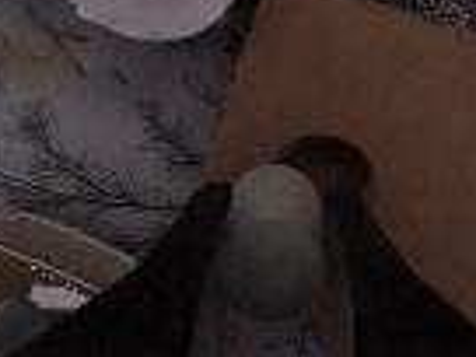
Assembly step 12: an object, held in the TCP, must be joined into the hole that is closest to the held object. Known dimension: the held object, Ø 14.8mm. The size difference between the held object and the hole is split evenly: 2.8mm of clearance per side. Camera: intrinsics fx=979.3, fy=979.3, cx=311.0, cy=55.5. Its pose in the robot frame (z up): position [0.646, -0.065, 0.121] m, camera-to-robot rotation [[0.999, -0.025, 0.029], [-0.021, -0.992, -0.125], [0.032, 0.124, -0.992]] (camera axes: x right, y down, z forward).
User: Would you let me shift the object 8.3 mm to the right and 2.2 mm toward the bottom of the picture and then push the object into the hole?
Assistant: Yes. It's already straight, so go ahead.
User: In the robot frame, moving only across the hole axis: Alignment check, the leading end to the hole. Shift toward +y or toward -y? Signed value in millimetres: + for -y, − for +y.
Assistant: 2.4
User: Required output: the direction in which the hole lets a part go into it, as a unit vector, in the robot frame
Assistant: [0.00, 0.00, -1.00]
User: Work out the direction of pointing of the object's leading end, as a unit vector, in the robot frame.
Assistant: [0.01, 0.00, -1.00]
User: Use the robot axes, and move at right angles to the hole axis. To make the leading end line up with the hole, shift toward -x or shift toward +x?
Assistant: +x
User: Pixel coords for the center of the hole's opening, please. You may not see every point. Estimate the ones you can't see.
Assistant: (320, 189)
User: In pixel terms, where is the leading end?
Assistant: (274, 209)
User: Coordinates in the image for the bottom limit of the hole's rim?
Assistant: (320, 244)
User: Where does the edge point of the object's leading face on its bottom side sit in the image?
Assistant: (274, 253)
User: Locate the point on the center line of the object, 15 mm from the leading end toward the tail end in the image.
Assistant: (272, 237)
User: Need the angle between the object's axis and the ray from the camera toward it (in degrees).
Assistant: 16
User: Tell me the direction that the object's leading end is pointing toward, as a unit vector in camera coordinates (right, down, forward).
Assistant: [-0.02, -0.12, 0.99]
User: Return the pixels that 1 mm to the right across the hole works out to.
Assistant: 5.5
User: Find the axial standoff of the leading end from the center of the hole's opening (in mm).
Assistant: 20.0
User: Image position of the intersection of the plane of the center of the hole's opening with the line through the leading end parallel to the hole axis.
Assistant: (274, 178)
